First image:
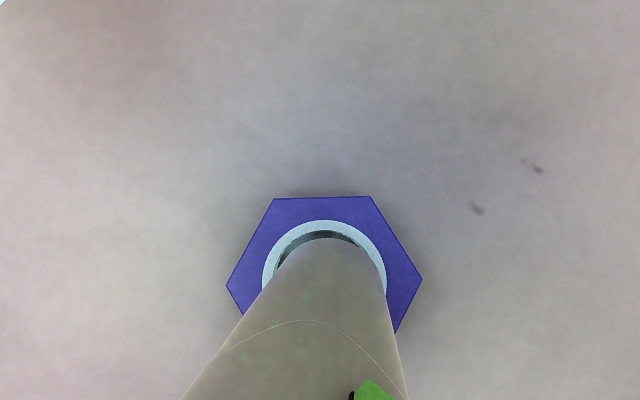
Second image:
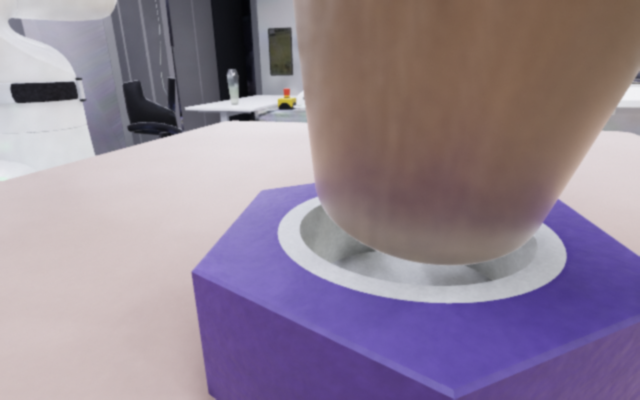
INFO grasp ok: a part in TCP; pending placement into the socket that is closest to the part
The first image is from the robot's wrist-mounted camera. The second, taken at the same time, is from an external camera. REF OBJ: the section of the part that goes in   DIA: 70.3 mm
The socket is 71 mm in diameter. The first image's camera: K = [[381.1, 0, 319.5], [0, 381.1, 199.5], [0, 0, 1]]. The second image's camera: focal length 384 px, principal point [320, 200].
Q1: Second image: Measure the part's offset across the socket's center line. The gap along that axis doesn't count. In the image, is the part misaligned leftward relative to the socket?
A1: No

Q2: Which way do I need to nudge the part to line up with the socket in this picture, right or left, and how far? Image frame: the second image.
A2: Left, 2.8 mm

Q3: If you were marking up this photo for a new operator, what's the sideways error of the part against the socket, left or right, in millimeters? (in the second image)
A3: Right, 2.8 mm

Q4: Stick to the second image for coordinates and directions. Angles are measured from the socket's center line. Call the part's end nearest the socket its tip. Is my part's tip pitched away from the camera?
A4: Yes.

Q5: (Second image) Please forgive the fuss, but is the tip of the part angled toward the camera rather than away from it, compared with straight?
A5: No

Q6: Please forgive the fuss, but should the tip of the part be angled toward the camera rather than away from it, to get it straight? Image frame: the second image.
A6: Yes

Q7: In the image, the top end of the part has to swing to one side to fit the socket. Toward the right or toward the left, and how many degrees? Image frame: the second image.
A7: Toward the left, 5°

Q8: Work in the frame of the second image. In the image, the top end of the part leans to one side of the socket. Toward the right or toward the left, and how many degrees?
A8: Toward the right, 5°

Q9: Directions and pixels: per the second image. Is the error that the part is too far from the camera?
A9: Yes
